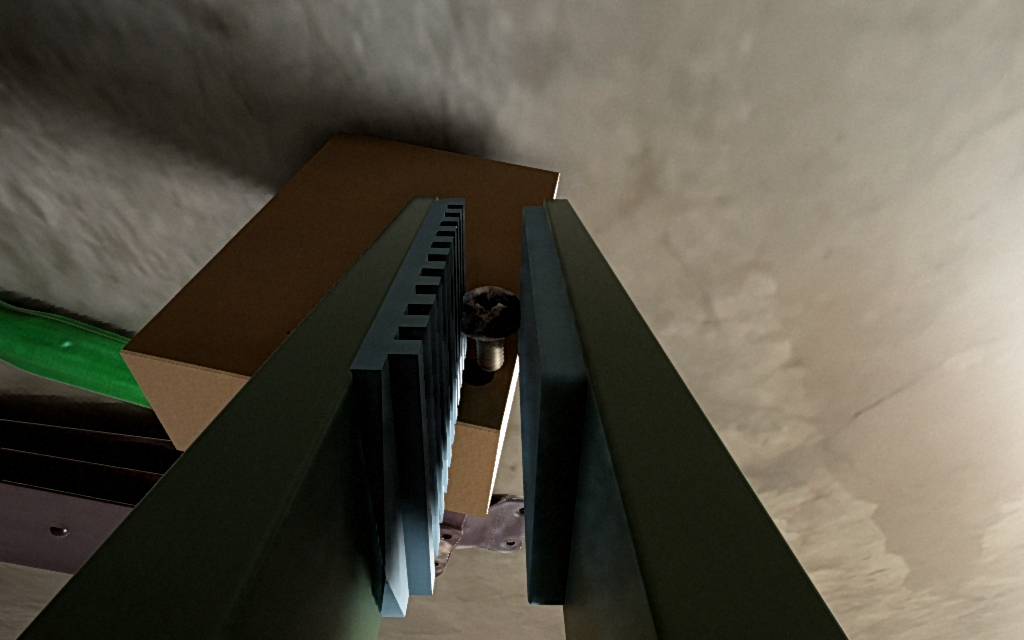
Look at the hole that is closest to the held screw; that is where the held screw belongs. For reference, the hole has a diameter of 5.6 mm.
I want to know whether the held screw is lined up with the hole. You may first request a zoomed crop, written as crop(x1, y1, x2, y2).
crop(390, 260, 550, 420)
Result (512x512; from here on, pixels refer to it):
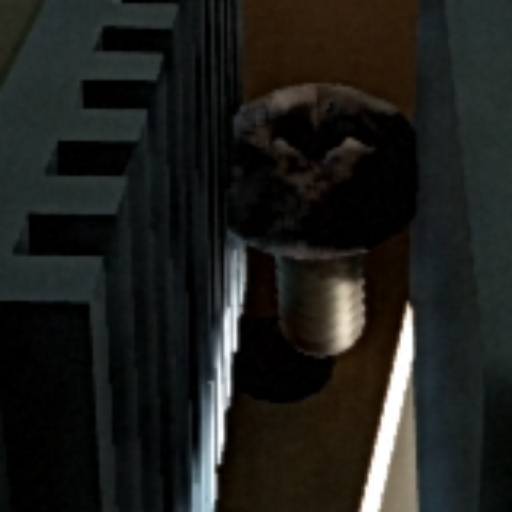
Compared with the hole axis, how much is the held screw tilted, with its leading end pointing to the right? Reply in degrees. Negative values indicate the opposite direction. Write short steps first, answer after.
Leading end at (321, 327)
10 mm back along its center line: (317, 185)
If it were straight, that would be at (340, 183)
The difference has a component of 22.8 px to the left
At about 21.9 px/mm, that's 22.8 / 21.9 = 1.0 mm
Its rear end leans asin(1.0 / 10) = 6° that way, so its leading end points to the right
So: 6
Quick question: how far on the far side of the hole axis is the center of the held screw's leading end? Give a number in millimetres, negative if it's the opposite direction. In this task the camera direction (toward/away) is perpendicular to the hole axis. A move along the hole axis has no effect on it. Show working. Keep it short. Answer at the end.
Leading end at (321, 327), hole at (278, 358)
Gap along the axis ≈ 1.8 mm
Pushed straight in, it lands at (319, 350)
Its miss has a component of 12.4 px further from the camera
Scale that way ≈ 15.15 px/mm
Offset = 12.4 / 15.15 = 0.8 mm
So: 0.8
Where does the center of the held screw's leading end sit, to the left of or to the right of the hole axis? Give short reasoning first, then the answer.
Leading end at (321, 327), hole at (278, 358)
Gap along the axis ≈ 1.8 mm
Pushed straight in, it lands at (319, 350)
Its miss has a component of 39.6 px to the right
Scale that way ≈ 19.89 px/mm
Offset = 39.6 / 19.89 = 2.0 mm
So: Right
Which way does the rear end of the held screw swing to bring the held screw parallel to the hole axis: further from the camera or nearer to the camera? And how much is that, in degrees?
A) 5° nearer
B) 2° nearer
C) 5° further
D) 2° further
D
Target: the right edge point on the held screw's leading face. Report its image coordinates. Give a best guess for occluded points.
(364, 329)
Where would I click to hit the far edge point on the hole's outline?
(283, 316)
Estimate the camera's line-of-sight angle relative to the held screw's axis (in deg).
40
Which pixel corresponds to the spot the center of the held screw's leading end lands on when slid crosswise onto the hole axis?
(280, 335)
